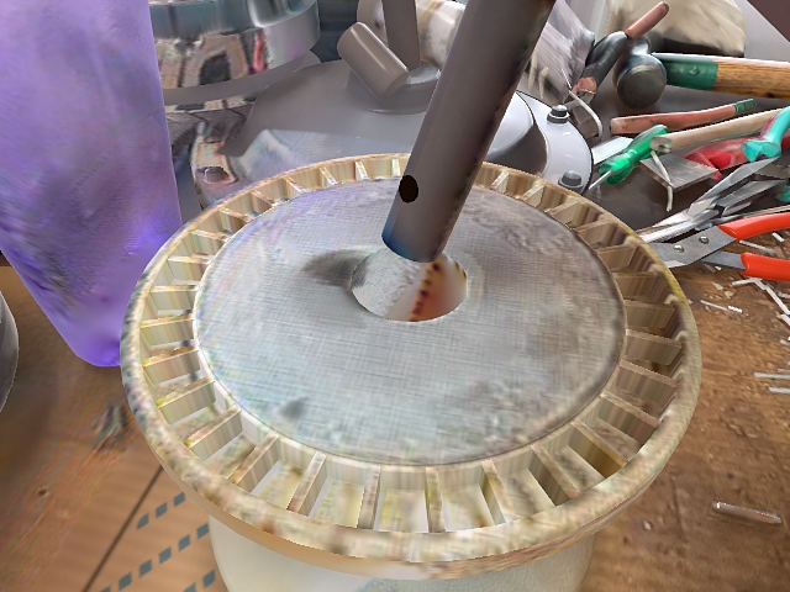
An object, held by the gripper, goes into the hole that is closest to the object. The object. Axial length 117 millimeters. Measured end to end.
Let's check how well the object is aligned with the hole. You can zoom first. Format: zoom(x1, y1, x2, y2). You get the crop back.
zoom(230, 0, 660, 430)
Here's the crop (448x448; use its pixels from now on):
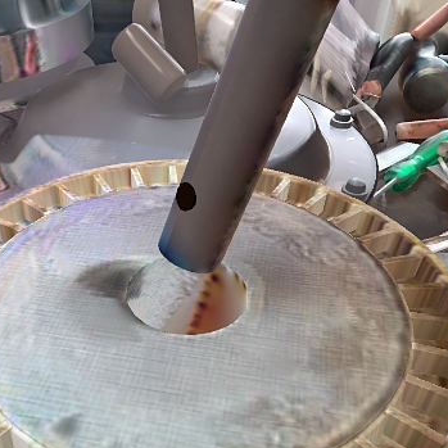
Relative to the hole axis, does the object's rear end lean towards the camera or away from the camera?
Away
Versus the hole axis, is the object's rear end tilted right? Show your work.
Lower end at [188, 255]
30 mm back along its center line: [243, 120]
If it were straight, that would be at [193, 118]
The difference has a component of 51.4 px right
At about 5.55 px/mm, that's 51.4 / 5.55 = 9.3 mm
Its rear end leans asin(9.3 / 30) = 18° that way, so its lower end points left
=> Yes
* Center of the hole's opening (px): [187, 292]
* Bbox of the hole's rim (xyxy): [126, 255, 248, 335]
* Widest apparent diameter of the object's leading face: 66 px
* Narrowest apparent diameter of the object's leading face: 31 px
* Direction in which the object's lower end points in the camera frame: [-0.32, 0.77, 0.54]
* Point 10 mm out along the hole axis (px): [188, 256]
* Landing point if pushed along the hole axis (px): [187, 292]
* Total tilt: 19°
